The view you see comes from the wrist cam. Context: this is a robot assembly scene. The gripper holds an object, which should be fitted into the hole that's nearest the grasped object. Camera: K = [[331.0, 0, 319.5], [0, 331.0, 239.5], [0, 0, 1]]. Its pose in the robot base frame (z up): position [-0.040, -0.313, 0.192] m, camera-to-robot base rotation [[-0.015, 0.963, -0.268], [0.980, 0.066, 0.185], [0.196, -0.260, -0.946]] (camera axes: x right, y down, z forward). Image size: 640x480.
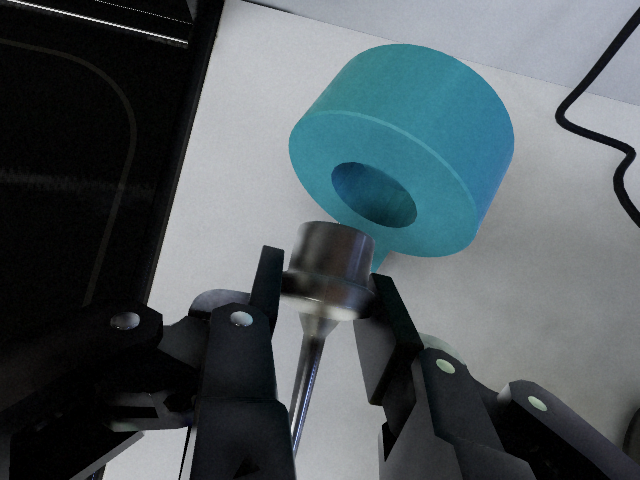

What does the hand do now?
Tilt the object's rear end 20° left and 5° closer to the camera, pivoting on its leading end. Shift the object 3.2 mm right and 4.6 mm farther from the camera. Then slide it straight in.
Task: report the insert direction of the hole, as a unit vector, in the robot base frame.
[-0.85, 0.53, 0.00]
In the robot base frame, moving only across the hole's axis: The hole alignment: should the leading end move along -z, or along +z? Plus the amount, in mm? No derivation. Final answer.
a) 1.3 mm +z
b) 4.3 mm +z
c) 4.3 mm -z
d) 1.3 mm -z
c
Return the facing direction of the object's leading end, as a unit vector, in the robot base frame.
[-0.98, 0.20, 0.06]
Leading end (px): [337, 233]
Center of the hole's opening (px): [371, 197]
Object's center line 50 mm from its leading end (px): [302, 393]
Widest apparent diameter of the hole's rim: 97 px
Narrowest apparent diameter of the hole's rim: 49 px
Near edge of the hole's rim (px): [387, 174]
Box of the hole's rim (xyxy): [331, 162, 416, 227]
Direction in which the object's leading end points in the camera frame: [0.22, -0.95, 0.24]
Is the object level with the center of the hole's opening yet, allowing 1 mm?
No
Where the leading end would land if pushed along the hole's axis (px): [367, 187]
